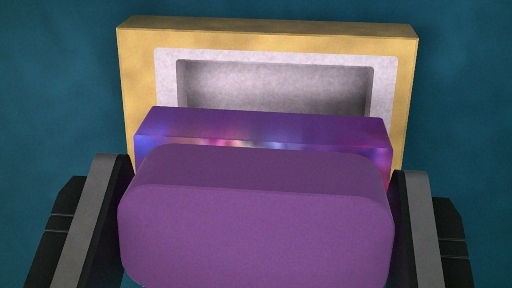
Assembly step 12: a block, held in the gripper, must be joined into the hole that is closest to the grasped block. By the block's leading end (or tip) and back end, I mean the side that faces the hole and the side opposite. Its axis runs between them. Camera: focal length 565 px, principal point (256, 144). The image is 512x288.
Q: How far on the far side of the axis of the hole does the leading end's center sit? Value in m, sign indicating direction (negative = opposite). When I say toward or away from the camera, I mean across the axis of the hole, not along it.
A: 0.0028
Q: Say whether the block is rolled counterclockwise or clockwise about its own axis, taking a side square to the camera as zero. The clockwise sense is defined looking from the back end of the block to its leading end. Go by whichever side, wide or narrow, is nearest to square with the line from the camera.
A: Counterclockwise
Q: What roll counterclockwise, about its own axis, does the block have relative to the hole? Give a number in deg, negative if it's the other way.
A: -0.8
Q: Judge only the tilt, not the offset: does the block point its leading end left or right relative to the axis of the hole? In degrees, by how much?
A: 1.1° left
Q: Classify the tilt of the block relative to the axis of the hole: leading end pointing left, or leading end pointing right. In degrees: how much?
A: 1.1° left
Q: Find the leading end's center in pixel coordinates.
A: (264, 164)
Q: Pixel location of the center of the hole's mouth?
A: (272, 110)
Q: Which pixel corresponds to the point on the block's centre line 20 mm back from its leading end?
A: (259, 201)
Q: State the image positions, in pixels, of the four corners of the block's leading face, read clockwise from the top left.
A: (150, 105), (384, 117), (370, 219), (155, 206)
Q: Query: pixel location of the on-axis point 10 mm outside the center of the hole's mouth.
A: (270, 122)
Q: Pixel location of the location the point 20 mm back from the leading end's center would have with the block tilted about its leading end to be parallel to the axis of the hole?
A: (257, 201)
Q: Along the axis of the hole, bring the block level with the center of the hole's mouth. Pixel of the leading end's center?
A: (272, 118)
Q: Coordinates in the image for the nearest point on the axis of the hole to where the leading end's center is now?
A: (264, 155)
